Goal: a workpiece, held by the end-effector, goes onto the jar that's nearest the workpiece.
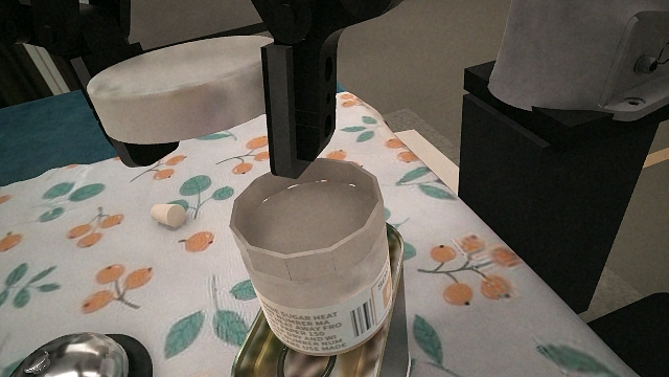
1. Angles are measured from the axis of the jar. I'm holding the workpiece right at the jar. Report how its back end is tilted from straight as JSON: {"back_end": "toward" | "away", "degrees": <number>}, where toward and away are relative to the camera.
{"back_end": "away", "degrees": 3}
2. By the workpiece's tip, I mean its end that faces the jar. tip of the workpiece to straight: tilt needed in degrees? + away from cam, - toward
+3°
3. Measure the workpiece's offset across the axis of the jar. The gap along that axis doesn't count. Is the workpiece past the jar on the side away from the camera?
Yes
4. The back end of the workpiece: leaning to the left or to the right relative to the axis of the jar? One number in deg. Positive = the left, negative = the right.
-2
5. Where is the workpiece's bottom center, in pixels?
(201, 102)
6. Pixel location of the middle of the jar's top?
(305, 200)
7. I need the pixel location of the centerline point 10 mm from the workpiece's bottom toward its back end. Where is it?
(190, 69)
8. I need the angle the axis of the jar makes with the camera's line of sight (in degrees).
53°
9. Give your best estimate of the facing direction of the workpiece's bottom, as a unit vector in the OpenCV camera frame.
[0.13, 0.83, 0.54]
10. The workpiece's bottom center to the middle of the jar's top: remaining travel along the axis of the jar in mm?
30.6 mm
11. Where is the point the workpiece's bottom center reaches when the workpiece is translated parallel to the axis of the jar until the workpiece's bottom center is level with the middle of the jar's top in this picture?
(231, 182)
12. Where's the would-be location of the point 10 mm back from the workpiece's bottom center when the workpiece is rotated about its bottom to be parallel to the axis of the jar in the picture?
(189, 70)
